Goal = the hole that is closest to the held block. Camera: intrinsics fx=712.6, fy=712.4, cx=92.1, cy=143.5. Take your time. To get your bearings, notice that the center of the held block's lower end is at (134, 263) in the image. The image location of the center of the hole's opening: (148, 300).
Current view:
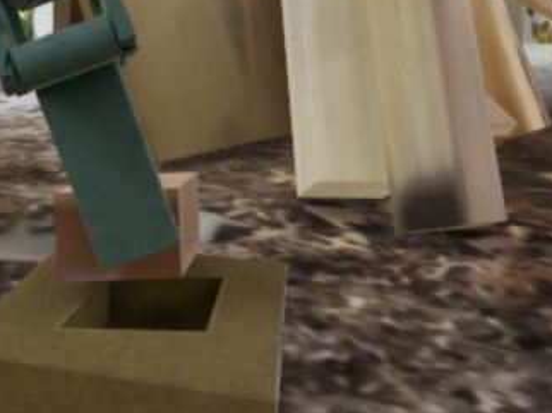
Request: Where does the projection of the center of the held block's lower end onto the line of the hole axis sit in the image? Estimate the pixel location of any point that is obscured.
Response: (148, 285)
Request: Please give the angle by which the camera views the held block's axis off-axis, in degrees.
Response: 76
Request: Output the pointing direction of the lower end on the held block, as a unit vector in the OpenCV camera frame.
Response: [0.04, 1.00, 0.08]
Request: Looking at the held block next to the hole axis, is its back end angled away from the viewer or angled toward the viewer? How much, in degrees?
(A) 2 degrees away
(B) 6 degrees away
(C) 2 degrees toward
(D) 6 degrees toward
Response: B
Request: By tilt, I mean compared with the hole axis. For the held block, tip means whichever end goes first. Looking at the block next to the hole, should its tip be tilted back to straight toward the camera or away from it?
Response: Its tip should be tilted back away from the camera.
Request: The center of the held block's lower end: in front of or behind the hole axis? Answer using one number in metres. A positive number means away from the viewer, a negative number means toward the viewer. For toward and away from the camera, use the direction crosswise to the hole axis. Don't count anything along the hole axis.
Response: 0.018
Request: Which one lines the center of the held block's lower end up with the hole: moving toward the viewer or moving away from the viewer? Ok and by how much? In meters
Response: 0.018 m toward
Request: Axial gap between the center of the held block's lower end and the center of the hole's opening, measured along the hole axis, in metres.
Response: 0.005 m
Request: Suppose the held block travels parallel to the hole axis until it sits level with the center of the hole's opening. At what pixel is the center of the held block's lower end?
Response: (134, 277)
